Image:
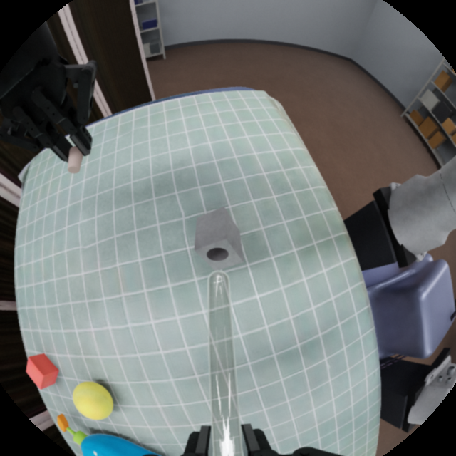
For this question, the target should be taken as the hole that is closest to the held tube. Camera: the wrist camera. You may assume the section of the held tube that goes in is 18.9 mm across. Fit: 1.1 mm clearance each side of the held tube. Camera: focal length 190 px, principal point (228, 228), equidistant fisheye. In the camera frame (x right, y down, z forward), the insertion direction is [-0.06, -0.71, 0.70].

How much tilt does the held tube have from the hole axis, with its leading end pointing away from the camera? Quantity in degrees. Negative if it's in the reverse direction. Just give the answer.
0.3

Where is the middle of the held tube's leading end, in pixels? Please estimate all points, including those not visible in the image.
(218, 272)

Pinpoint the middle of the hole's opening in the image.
(217, 254)

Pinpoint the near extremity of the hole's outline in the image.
(217, 247)

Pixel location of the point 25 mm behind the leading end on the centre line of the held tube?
(219, 297)

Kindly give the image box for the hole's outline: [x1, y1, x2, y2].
[206, 247, 228, 260]

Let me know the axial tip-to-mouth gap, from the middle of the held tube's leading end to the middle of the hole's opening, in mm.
21.1

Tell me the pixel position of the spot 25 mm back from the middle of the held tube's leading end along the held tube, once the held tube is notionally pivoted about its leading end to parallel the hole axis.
(219, 297)

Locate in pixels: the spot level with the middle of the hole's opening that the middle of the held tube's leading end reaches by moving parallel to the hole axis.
(217, 253)

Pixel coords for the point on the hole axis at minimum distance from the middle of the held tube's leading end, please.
(218, 273)
